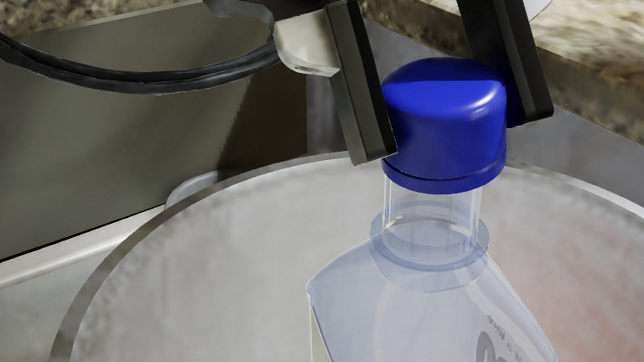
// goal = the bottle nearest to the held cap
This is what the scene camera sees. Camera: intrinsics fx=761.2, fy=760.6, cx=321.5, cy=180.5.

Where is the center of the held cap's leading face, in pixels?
[442, 157]
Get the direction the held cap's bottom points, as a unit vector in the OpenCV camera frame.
[0.12, 0.81, 0.58]
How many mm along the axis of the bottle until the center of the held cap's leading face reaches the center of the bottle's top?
2.7 mm
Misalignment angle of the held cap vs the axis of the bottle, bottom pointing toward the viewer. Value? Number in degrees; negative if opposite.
-5.2
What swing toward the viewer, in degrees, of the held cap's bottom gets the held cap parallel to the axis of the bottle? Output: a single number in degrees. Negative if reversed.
+5.2
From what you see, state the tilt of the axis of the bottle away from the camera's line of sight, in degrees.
59.7
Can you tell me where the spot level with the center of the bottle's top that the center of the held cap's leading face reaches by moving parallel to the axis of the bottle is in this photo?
[442, 166]
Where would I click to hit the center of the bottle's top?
[433, 168]
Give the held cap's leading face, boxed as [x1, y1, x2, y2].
[381, 124, 506, 194]
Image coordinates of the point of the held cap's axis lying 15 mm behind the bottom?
[440, 106]
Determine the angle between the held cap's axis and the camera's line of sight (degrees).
55.6
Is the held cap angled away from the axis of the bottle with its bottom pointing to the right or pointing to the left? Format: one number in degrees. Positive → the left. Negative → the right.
-5.1
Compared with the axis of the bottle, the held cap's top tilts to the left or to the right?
left
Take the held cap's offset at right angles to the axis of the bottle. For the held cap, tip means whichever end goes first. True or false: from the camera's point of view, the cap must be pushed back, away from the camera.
False
